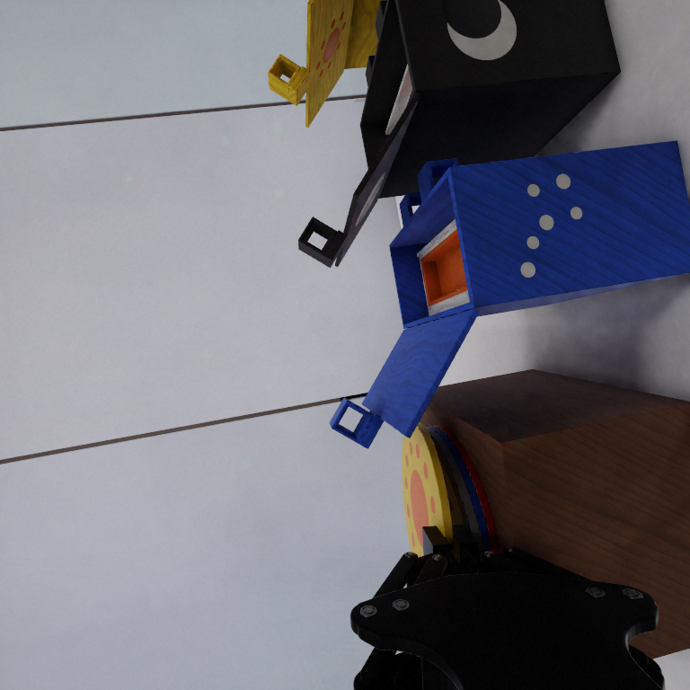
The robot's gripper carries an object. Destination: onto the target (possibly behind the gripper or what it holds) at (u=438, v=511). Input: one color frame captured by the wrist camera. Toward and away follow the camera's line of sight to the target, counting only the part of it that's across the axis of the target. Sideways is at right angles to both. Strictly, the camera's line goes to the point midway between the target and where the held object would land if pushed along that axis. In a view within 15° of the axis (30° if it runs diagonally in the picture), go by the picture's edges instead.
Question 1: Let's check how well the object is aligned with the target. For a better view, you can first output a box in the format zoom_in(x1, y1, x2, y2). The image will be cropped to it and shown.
zoom_in(290, 330, 620, 660)
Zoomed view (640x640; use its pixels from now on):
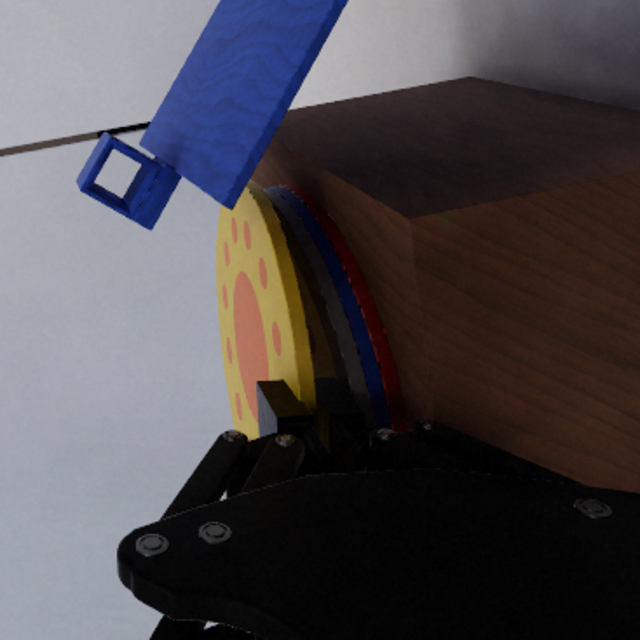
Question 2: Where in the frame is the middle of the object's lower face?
(263, 344)
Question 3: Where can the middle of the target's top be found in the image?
(288, 351)
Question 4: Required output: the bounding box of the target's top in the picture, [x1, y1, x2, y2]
[235, 191, 366, 540]
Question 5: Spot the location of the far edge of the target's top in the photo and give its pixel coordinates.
(254, 358)
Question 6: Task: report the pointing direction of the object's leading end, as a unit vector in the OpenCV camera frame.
[1.00, -0.04, 0.06]
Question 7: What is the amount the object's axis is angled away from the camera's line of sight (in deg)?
77°
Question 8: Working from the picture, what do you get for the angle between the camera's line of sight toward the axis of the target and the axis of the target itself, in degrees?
75°
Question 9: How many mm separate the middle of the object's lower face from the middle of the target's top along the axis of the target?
7.5 mm
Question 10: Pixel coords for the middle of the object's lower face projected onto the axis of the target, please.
(263, 357)
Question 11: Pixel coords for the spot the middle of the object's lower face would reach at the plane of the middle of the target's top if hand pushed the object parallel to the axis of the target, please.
(289, 338)
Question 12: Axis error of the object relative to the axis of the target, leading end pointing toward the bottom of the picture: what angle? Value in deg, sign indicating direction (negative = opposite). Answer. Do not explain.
8
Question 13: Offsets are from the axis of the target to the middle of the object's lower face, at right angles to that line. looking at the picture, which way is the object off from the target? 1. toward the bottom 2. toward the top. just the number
2
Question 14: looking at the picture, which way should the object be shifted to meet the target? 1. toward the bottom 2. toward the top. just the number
1
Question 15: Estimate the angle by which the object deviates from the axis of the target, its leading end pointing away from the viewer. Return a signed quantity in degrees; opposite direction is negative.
0
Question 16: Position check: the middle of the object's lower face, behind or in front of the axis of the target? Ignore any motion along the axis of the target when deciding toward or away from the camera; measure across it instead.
In front
